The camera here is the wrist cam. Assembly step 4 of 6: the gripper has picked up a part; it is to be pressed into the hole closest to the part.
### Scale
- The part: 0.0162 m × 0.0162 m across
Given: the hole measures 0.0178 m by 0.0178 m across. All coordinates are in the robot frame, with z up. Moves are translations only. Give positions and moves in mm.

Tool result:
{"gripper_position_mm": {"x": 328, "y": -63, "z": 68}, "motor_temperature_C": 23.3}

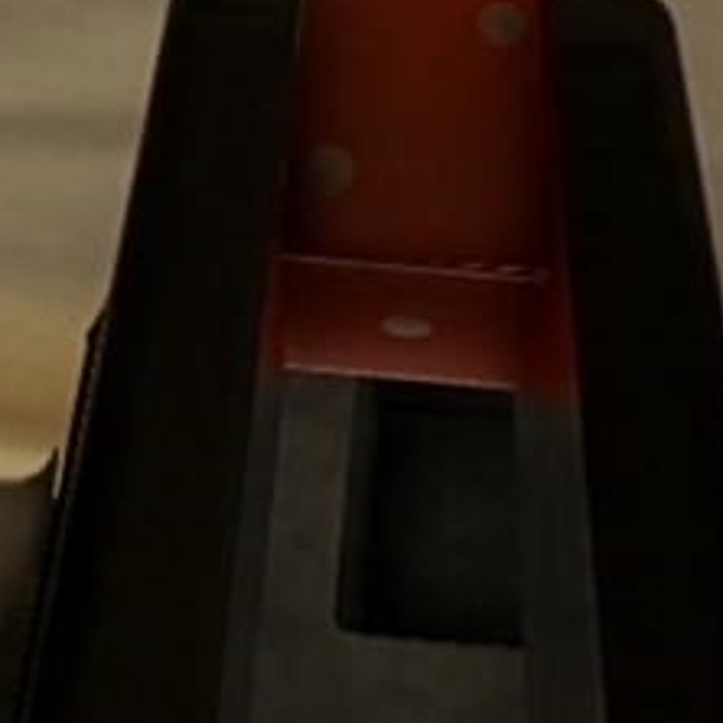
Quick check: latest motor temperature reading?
23.3 C
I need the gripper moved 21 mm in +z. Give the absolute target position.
{"x": 328, "y": -63, "z": 89}
